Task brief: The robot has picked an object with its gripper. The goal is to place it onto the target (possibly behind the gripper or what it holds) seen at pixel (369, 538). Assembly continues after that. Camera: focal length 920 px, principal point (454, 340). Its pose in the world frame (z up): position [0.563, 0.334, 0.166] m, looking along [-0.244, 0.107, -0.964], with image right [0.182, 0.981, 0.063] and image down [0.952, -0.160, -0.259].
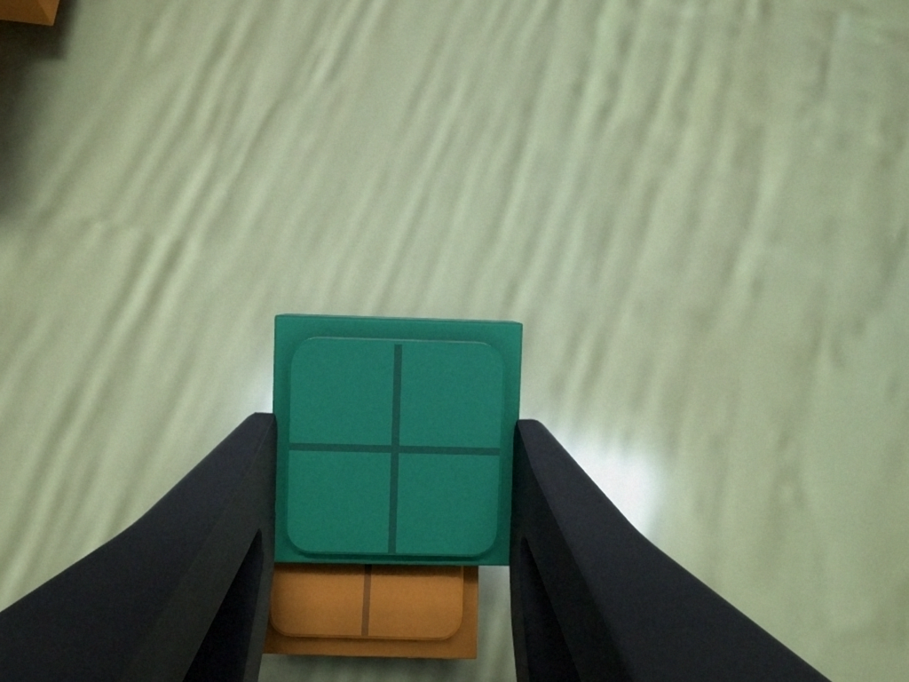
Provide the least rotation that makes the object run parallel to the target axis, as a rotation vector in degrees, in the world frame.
[-4, -18, 0]
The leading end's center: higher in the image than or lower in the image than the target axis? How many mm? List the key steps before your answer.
Leading end at (396, 431), target at (369, 538)
Gap along the axis ≈ 5.7 mm
Pushed straight on, it lands at (396, 438)
Its miss has a component of 100.8 px up in the image
Scale that way ≈ 7.1 px/mm
Offset = 100.8 / 7.1 = 14.2 mm
Final answer: higher, 14.2 mm
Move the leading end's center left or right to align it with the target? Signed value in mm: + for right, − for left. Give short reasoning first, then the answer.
Leading end at (396, 431), target at (369, 538)
Gap along the axis ≈ 5.7 mm
Pushed straight on, it lands at (396, 438)
Its miss has a component of 24.8 px right
Scale that way ≈ 7.06 px/mm
Offset = 24.8 / 7.06 = 3.5 mm
Final answer: -3.5
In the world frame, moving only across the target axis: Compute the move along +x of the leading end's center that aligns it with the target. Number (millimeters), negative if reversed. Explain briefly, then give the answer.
Move right ≈ -3.5 mm, along [0.18, 0.98, 0.00]
Move down in the image ≈ 14.2 mm, along [0.98, -0.18, 0.00]
x: -3.5 × 0.18 + 14.2 × 0.98 = 13.3 mm
Final answer: +13.3
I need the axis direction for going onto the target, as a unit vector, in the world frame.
[0.00, 0.00, -1.00]
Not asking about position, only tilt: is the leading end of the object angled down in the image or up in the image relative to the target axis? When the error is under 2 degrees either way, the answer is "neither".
up
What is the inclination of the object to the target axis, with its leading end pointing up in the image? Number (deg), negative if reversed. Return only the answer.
+18
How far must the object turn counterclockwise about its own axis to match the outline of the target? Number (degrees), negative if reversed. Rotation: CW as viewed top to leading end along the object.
-1
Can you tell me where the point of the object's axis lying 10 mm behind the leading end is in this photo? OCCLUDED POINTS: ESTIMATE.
(395, 443)
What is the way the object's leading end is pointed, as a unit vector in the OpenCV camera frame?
[-0.05, -0.05, 1.00]
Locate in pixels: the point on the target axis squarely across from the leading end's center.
(368, 536)
